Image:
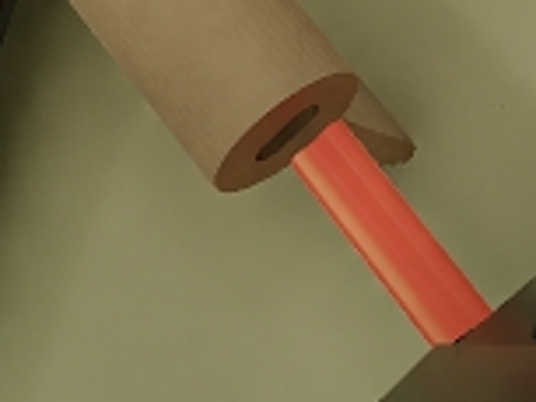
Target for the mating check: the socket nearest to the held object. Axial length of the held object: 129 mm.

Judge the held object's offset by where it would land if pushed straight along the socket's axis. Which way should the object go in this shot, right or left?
It should go left.
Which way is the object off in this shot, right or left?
It's off to the right.
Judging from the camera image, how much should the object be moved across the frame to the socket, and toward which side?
1.6 mm toward the left
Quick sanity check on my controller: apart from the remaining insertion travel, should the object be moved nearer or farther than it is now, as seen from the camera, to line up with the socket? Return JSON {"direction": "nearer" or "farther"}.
{"direction": "farther"}
